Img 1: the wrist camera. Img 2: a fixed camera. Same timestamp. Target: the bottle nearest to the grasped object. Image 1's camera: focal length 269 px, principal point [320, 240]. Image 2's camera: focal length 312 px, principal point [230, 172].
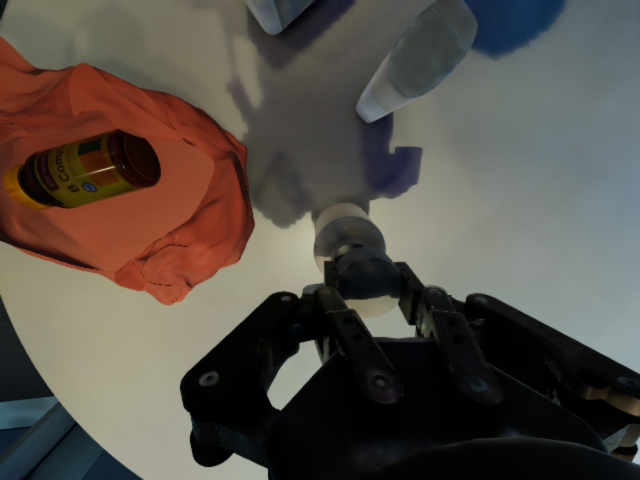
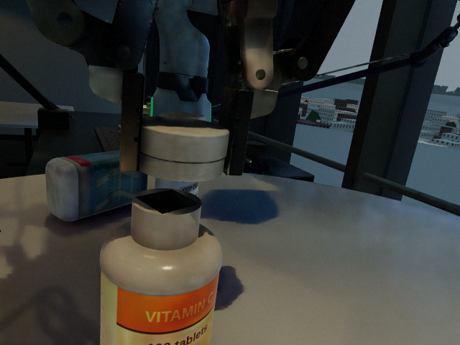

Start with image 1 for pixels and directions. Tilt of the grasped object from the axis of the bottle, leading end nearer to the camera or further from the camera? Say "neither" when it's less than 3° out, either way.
neither
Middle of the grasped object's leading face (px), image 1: [364, 274]
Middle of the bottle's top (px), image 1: [353, 264]
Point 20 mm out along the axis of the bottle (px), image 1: [357, 277]
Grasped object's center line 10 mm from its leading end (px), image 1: [366, 282]
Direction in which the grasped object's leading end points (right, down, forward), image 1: [0.00, -0.33, 0.95]
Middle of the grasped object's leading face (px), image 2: [180, 166]
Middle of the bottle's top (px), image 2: [167, 200]
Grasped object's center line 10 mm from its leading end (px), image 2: [182, 144]
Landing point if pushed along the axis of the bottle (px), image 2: [177, 200]
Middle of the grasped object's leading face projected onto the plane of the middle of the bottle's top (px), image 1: [360, 264]
